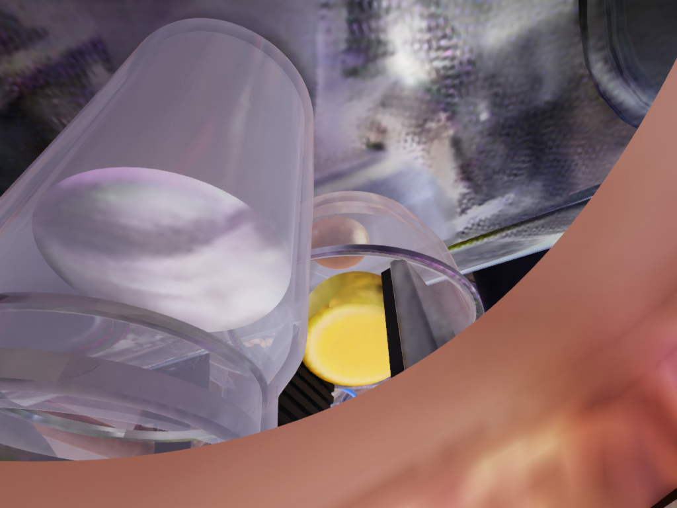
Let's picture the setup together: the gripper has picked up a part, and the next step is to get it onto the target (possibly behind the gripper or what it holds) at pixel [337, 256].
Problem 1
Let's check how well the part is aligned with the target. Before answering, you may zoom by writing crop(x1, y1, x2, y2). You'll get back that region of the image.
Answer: crop(210, 150, 460, 400)
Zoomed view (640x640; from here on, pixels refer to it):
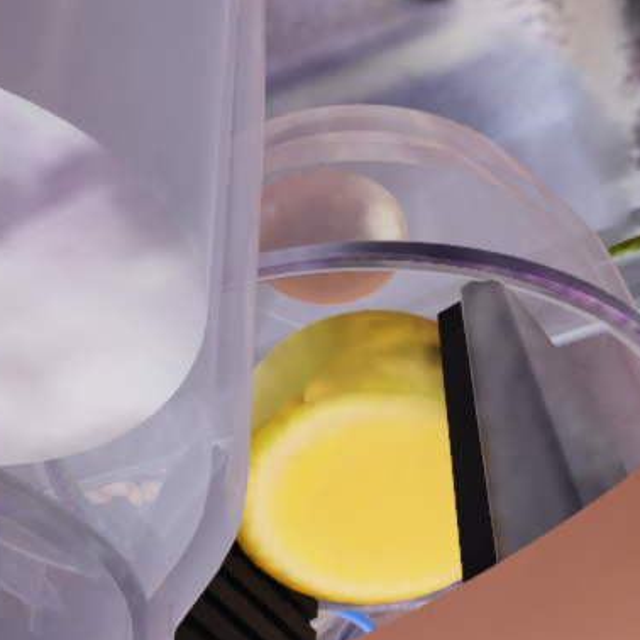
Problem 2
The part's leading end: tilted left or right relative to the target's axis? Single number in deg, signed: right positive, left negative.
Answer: -1
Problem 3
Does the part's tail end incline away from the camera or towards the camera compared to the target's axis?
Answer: Towards
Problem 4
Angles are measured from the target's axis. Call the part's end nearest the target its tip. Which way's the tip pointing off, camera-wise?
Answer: Away from the camera.
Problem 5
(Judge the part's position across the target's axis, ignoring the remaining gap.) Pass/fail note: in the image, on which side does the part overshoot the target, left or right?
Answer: Right
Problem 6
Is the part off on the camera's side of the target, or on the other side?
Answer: the camera's side
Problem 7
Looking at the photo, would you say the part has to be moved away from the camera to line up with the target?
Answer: Yes
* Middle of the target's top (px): (324, 271)
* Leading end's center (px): (369, 419)
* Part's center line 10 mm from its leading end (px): (373, 480)
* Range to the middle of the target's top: 14.1 cm
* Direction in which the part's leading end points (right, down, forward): [-0.01, -0.53, 0.85]
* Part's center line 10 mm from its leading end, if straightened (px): (372, 495)
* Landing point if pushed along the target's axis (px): (362, 226)
